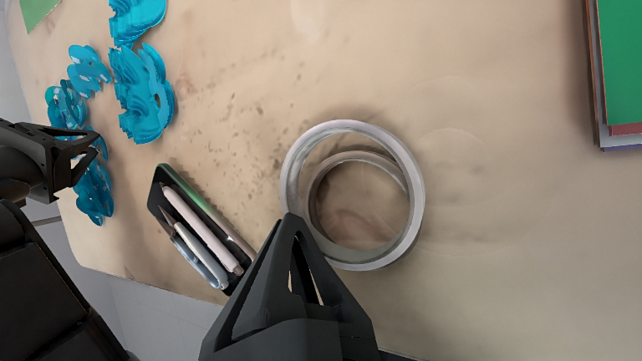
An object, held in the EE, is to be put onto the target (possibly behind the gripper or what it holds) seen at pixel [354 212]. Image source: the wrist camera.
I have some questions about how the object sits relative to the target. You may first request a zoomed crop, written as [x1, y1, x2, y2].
[250, 50, 520, 320]
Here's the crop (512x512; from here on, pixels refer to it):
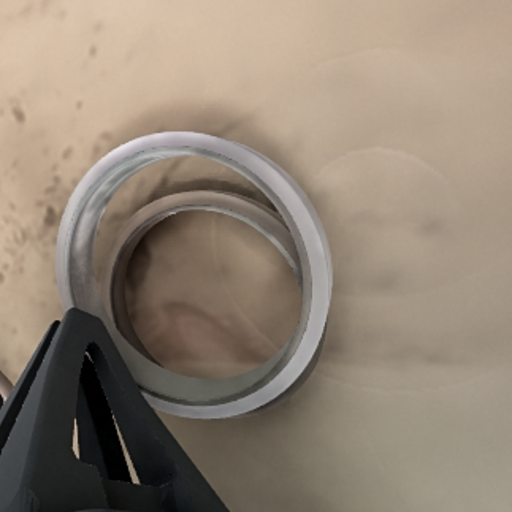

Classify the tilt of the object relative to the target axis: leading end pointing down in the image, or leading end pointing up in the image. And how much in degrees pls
1° down

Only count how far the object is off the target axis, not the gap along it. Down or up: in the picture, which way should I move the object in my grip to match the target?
down

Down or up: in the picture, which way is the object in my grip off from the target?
up

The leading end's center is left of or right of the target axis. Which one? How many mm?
2.2 mm left

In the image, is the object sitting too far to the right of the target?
No

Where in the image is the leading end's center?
(187, 270)

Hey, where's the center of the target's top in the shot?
(198, 308)

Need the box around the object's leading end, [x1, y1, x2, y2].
[80, 135, 331, 395]

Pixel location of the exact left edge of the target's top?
(99, 292)

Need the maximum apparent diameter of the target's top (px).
241

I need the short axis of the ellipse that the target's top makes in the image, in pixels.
212

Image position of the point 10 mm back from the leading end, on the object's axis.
(176, 276)

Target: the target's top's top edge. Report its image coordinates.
(201, 190)

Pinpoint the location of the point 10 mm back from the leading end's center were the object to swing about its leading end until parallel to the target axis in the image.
(177, 277)

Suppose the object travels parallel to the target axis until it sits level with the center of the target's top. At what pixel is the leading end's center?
(193, 267)
